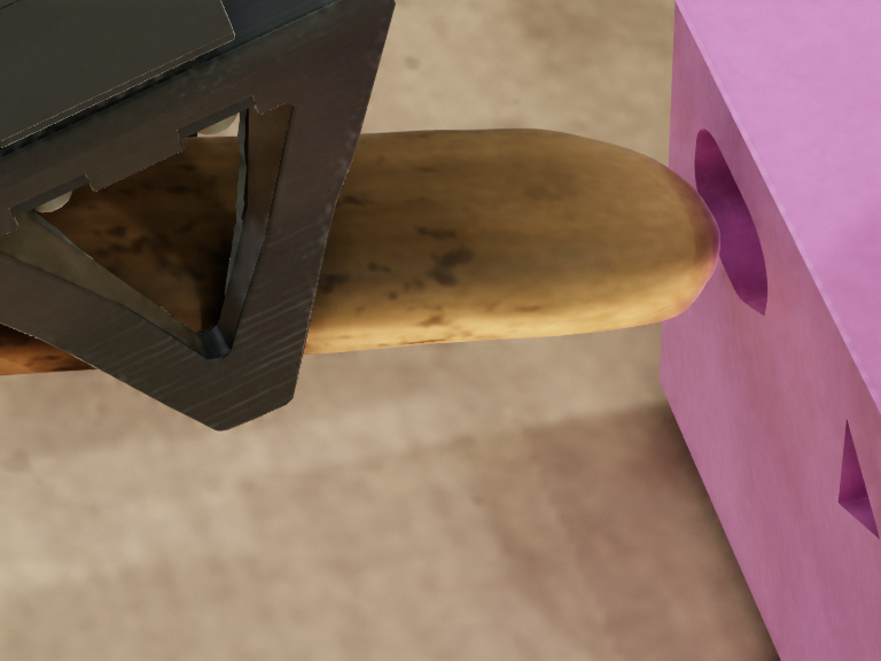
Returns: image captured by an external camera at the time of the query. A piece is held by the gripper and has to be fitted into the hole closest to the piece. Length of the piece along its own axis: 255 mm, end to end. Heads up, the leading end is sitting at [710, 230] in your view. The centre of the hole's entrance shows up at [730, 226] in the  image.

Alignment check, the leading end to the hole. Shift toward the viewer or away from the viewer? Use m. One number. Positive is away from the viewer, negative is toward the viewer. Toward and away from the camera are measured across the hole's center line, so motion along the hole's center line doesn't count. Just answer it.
0.0000
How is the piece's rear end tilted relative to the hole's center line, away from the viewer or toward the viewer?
Toward
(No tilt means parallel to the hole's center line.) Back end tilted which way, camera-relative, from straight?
Toward the camera.
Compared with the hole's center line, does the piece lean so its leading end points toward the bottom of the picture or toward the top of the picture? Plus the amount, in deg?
7 deg down
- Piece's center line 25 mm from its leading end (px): [554, 239]
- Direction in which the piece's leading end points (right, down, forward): [0.91, -0.06, 0.40]
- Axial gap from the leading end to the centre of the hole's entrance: 0.0030 m
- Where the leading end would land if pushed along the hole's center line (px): [730, 226]
